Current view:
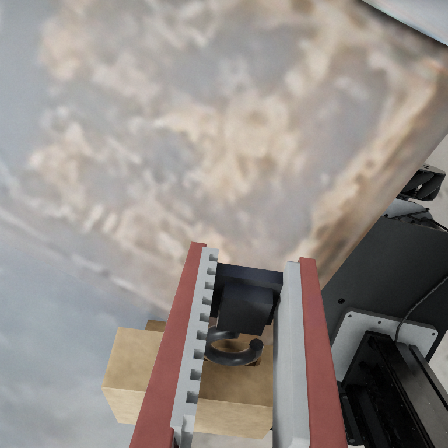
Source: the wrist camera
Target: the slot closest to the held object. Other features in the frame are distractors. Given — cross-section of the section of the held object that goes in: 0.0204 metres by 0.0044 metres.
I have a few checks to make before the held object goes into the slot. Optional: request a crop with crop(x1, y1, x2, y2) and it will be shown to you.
crop(130, 230, 320, 420)
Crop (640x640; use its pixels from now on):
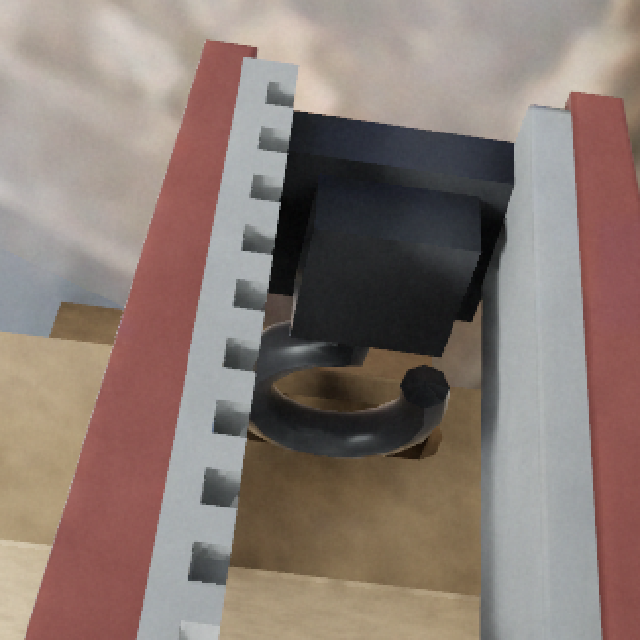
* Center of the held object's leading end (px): (320, 445)
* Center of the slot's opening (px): (336, 424)
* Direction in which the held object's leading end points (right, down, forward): [-0.14, 0.73, 0.67]
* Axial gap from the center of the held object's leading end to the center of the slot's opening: 2.3 mm
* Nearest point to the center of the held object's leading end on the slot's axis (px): (339, 416)
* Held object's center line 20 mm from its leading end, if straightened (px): (342, 359)
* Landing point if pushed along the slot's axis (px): (318, 454)
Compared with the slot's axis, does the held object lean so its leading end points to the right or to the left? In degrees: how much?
1° left
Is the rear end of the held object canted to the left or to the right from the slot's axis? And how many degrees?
1° right
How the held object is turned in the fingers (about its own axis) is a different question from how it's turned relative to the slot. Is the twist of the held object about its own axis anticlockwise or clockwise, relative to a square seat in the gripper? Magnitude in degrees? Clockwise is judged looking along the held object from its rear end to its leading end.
1° anticlockwise
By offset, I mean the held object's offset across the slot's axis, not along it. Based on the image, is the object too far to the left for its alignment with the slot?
Yes
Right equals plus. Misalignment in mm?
-1.0 mm
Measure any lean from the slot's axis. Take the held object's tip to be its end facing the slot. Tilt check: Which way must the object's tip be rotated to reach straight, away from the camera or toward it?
The tip must be rotated 8° away from the camera.
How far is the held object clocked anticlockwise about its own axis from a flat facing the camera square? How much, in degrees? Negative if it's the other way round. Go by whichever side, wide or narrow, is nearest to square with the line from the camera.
11
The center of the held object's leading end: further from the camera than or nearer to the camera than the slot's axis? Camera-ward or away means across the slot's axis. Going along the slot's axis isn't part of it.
Nearer
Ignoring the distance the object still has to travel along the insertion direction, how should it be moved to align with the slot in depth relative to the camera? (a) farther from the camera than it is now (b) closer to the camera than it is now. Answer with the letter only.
a
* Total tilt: 8°
